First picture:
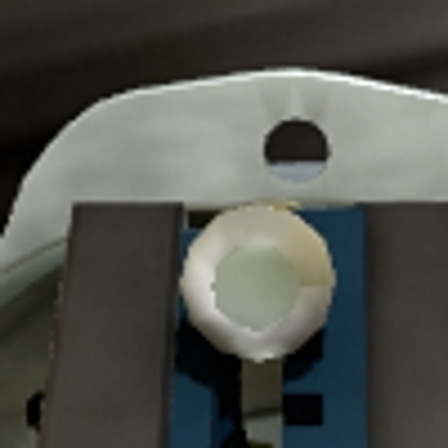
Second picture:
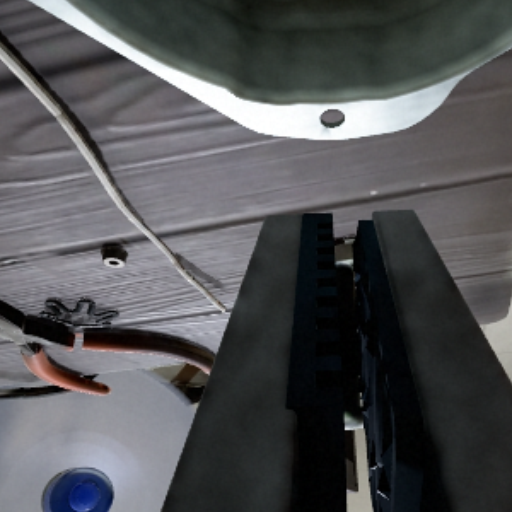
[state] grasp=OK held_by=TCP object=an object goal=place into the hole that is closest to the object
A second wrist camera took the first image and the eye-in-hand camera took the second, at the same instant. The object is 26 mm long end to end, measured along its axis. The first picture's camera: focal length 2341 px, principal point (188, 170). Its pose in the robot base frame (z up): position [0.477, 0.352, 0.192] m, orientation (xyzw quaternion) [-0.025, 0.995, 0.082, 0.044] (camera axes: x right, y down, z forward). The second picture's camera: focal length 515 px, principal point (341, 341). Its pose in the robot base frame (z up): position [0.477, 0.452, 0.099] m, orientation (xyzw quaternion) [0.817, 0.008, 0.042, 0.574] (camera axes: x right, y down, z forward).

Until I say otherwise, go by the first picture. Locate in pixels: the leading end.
(277, 232)

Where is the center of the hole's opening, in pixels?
(296, 151)

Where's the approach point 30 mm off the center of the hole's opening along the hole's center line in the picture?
(272, 231)

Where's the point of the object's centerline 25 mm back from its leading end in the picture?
(257, 283)

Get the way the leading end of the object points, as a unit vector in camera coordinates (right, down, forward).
[0.08, -0.07, 0.99]

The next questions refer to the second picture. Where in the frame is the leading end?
(340, 265)

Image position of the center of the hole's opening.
(332, 118)

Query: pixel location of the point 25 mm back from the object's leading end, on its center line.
(347, 421)

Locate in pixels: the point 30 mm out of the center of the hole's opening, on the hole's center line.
(342, 266)

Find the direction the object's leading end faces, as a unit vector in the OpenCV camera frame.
[-0.04, -0.97, 0.25]

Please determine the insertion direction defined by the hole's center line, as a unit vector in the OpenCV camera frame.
[-0.06, -0.94, 0.34]

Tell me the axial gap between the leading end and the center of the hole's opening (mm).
30 mm

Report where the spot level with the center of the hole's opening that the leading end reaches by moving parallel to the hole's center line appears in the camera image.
(330, 118)

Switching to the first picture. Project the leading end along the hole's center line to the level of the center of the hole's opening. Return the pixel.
(300, 152)

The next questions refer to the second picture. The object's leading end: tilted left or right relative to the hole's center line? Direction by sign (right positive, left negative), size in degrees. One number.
1

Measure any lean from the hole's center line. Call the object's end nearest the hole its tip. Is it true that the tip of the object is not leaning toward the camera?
No

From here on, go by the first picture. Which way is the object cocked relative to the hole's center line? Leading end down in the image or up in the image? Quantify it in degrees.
down, 5°

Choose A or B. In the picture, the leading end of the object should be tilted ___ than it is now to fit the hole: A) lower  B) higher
B
